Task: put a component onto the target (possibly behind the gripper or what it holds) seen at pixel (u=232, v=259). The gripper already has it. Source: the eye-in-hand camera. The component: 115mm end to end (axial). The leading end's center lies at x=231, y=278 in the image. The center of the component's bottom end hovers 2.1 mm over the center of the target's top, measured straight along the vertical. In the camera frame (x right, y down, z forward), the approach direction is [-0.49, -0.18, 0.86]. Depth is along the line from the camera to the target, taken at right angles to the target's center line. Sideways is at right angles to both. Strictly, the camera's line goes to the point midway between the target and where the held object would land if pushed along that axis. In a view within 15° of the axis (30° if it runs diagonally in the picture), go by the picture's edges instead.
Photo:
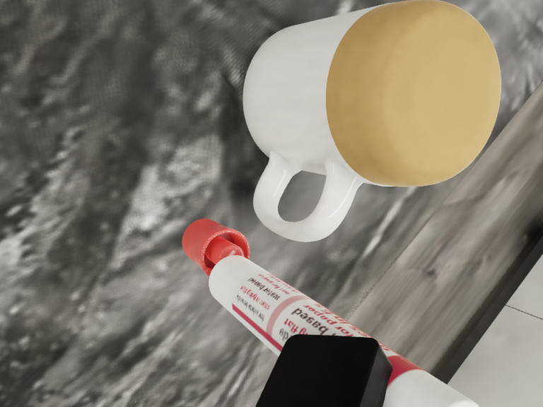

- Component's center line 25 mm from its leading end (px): x=267, y=305
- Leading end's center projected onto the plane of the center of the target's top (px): x=228, y=276

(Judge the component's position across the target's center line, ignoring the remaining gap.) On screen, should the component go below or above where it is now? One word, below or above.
above

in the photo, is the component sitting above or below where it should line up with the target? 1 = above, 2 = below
2
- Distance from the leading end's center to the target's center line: 6.2 mm
